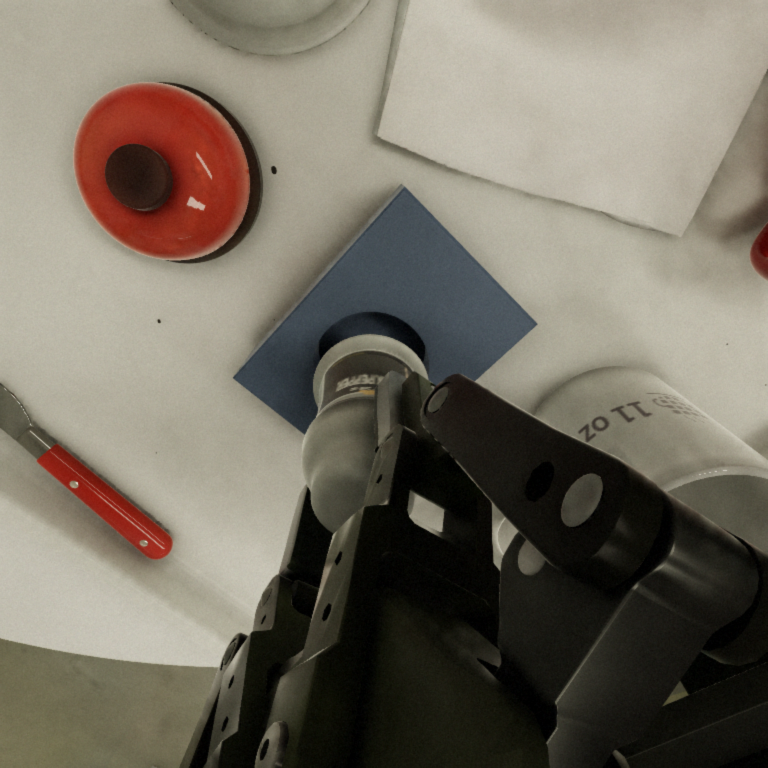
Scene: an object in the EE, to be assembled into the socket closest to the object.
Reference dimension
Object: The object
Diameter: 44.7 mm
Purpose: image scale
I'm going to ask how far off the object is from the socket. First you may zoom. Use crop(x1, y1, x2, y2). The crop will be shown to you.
crop(200, 250, 530, 580)
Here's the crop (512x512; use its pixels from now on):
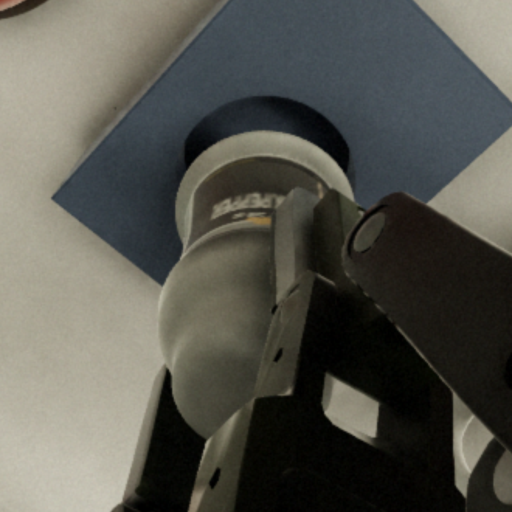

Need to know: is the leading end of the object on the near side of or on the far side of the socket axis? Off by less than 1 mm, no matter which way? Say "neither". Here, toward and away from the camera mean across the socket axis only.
neither

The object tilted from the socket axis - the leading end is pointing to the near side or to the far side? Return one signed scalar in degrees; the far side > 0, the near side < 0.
-4
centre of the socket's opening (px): [265, 183]
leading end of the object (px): [265, 213]
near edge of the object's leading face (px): [269, 129]
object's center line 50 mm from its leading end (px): [257, 330]
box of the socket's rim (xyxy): [175, 95, 355, 264]
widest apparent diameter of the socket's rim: 181 px
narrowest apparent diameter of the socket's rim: 168 px
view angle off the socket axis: 21°
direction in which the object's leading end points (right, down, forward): [0.01, -0.45, 0.89]
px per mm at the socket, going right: 3.7
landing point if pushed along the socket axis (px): [266, 184]
